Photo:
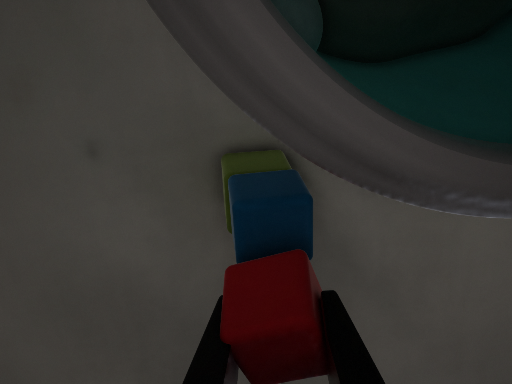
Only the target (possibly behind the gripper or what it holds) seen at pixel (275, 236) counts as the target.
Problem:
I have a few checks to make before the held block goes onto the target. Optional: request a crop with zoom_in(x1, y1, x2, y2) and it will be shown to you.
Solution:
zoom_in(150, 104, 430, 384)
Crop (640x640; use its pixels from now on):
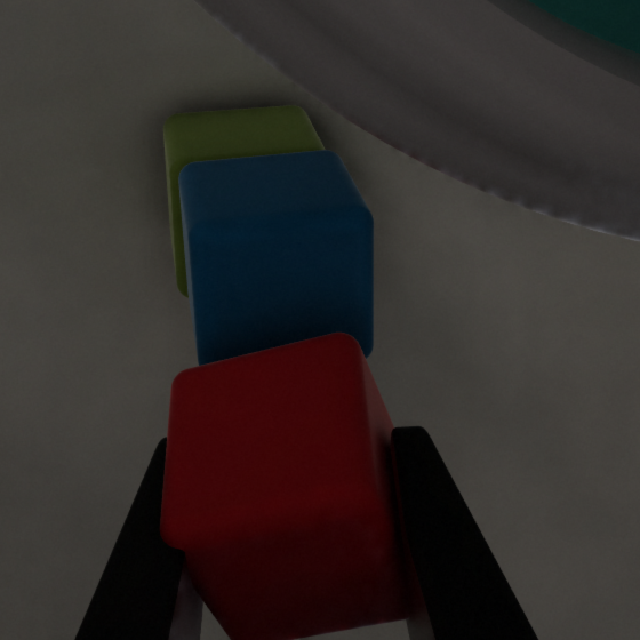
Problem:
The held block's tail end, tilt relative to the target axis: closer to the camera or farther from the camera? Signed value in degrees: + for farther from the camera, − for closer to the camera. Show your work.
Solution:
If it were straight, the held block would be seen about 37° from end-on
It's seen about 50° from end-on
Its tail end leans 50 - 37 = 13° farther from the camera, so its leading end points closer to the camera
Final answer: 13
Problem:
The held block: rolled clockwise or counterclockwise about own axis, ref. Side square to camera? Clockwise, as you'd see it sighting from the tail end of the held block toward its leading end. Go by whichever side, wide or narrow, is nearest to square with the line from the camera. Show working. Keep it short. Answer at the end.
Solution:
Across its leading end, its midline runs from (205, 426) to (378, 386)
Square to the camera, that would run from (199, 409) to (382, 404)
So it's rolled about 17° counterclockwise
Final answer: Counterclockwise
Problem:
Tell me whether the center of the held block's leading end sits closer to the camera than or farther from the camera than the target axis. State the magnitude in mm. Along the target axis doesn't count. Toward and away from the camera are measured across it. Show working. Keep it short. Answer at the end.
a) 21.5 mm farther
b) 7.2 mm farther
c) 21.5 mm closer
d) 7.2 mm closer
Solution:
Leading end at (290, 406), target at (286, 302)
Gap along the axis ≈ 14.0 mm
Pushed straight on, it lands at (274, 350)
Its miss has a component of 42.6 px farther from the camera
Scale that way ≈ 5.89 px/mm
Offset = 42.6 / 5.89 = 7.2 mm
Final answer: b
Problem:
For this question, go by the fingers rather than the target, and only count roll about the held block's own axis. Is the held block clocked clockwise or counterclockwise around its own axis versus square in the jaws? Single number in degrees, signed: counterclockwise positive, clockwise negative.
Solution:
15
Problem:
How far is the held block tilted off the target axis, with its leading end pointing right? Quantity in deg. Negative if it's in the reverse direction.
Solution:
10
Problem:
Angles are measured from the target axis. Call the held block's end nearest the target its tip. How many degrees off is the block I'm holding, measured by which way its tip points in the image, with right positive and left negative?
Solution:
10°
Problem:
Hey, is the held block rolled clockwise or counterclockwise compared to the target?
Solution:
Counterclockwise
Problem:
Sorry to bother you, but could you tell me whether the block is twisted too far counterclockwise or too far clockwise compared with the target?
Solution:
Counterclockwise
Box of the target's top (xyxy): [192, 216, 374, 383]
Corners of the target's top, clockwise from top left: (192, 233), (374, 216), (373, 365), (203, 383)
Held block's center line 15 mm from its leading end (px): (293, 502)
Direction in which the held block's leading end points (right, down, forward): [0.01, -0.62, 0.78]
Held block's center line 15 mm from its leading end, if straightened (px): (310, 480)
